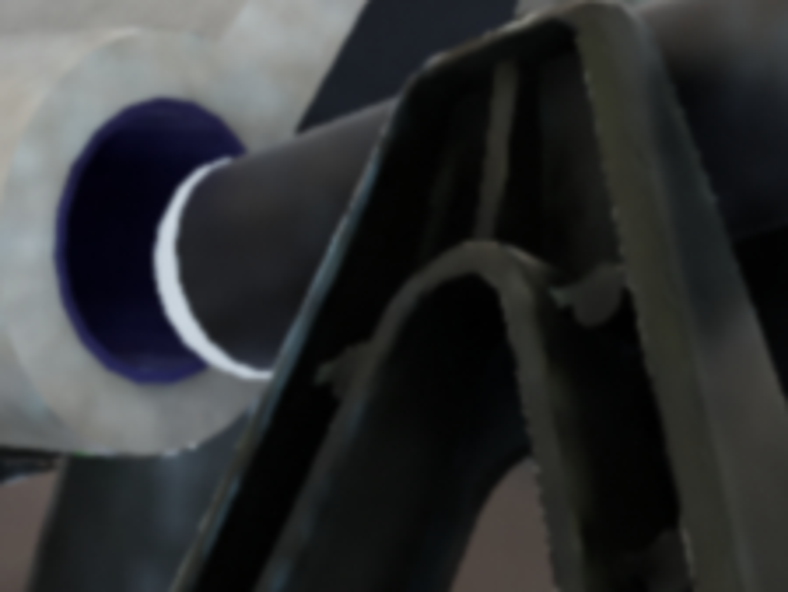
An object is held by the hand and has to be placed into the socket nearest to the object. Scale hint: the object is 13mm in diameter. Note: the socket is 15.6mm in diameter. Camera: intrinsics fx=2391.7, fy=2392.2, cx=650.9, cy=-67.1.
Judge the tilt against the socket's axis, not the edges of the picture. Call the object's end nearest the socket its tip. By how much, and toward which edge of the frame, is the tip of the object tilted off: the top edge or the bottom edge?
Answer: 14° toward the bottom edge
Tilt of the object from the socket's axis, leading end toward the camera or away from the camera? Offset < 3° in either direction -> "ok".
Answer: away
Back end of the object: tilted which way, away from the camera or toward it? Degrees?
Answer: Toward the camera, 4°
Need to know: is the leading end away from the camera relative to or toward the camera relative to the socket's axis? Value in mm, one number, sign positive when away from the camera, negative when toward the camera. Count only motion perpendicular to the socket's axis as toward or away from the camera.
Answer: 0.6
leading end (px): (222, 277)
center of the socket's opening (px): (165, 240)
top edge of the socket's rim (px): (172, 109)
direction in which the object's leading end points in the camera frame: [-0.75, 0.30, 0.58]
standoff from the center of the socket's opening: 4.4 mm
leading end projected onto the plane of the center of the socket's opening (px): (170, 275)
